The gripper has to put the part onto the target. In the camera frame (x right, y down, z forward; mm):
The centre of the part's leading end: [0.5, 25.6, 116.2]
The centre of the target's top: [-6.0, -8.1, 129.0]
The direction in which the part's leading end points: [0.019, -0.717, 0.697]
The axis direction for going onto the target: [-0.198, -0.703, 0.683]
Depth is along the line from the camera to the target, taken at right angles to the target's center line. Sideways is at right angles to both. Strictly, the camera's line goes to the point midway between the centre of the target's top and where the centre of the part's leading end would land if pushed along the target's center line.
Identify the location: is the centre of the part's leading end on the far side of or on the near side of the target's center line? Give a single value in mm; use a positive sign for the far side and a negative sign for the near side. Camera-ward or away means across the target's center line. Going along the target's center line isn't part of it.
14.1

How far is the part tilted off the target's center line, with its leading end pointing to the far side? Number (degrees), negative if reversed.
2

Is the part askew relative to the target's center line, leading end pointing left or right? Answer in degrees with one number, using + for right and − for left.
12
